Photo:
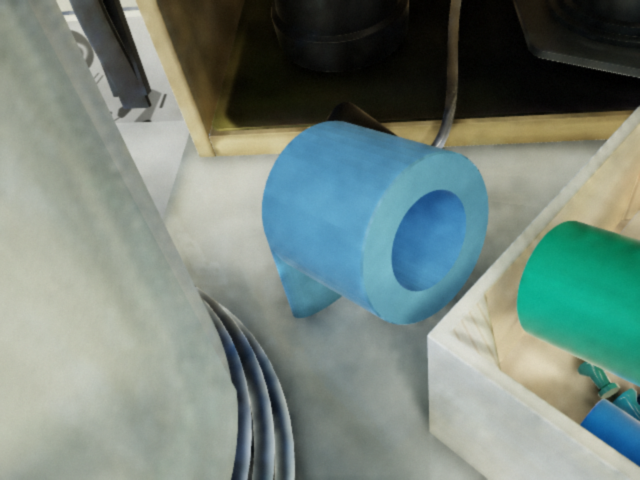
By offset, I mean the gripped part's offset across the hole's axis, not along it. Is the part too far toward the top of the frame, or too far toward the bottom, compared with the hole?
Too far toward the top
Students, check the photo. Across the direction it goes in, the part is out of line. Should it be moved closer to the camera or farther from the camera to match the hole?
Farther
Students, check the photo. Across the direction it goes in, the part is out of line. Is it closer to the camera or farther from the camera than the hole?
Closer
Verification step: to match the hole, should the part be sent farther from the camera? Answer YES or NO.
YES
